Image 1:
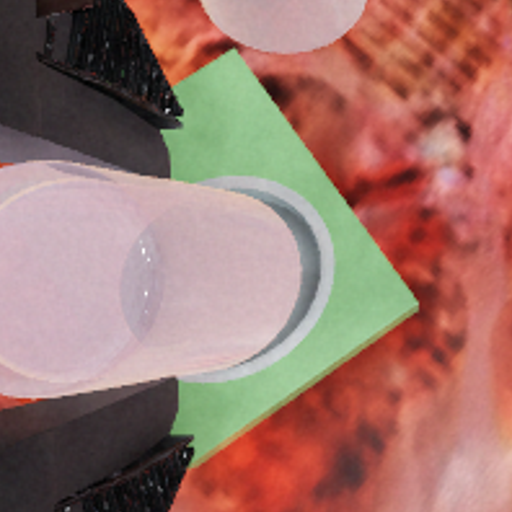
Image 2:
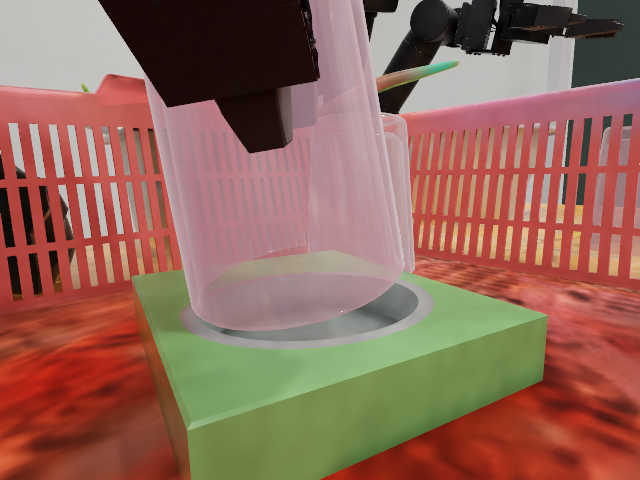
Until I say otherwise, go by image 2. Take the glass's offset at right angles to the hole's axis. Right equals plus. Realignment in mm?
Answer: 2.9 mm

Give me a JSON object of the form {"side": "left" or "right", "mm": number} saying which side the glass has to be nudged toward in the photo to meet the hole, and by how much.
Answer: {"side": "right", "mm": 2.9}

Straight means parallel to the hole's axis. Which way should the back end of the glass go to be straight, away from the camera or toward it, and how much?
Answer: Away from the camera, 9 degrees.

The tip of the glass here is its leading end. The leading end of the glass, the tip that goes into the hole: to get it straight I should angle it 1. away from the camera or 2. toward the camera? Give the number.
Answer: 2

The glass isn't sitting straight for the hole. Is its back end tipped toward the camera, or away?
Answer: Toward

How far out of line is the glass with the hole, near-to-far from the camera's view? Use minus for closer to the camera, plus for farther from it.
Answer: -2.7 mm

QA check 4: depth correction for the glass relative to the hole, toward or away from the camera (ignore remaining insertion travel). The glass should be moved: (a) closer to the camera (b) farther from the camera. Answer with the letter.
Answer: b

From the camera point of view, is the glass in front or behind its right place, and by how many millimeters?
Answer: In front, 2.7 mm

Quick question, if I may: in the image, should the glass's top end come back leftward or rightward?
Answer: It should come back 8° rightward.
